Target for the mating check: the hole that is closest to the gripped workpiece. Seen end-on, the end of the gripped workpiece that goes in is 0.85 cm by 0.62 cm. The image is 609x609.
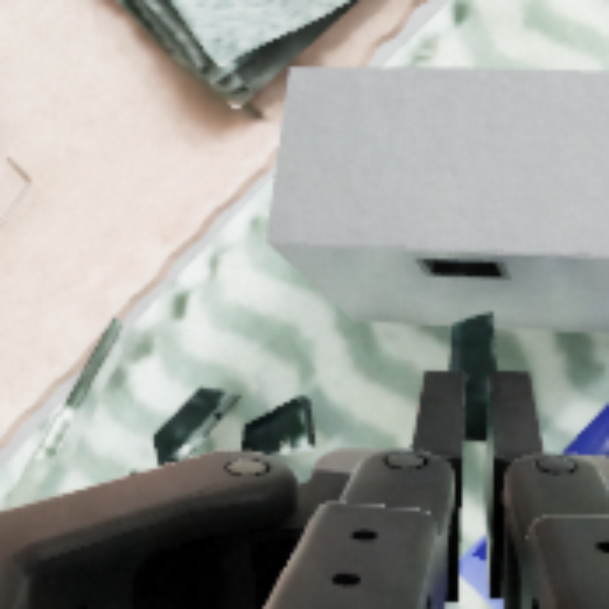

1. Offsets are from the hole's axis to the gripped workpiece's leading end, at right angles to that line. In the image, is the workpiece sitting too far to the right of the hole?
Yes
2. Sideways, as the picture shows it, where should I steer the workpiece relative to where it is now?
Further left
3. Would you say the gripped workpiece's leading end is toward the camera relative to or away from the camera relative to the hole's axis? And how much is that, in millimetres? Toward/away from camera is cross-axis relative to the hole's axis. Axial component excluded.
Unclear from this view: probably between 4 mm toward and 6 mm away. A closer look or another angle would help.
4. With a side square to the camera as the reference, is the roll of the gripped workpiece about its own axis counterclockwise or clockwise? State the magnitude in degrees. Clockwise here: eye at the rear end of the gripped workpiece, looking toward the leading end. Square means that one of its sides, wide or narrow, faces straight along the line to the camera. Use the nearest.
Hard to tell from this view: somewhere between 2° clockwise and 30° counterclockwise. I'd look again from closer, or from another side.
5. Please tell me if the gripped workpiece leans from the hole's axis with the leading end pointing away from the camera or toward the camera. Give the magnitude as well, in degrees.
away, 14°
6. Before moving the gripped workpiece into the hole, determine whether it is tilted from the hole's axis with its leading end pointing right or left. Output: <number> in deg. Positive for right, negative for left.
1
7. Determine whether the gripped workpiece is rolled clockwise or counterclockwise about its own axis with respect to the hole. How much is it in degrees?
Can't tell exactly from this view: probably between 28° clockwise and 5° counterclockwise. A closer look or another angle would help.
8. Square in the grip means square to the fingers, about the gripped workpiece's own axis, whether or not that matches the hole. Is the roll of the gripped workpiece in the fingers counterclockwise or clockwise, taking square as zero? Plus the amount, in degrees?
Hard to tell from this view: somewhere between 11° clockwise and 22° counterclockwise. I'd look again from closer, or from another side.
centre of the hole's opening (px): x=463, y=268
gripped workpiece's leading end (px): x=481, y=318
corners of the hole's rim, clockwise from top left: x=422, y=259, x=497, y=262, x=502, y=277, x=431, y=274
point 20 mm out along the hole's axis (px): x=454, y=386
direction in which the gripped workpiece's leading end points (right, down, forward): [0.06, -0.89, 0.46]
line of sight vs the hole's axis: 76°
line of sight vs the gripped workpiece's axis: 65°
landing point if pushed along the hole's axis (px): x=484, y=269
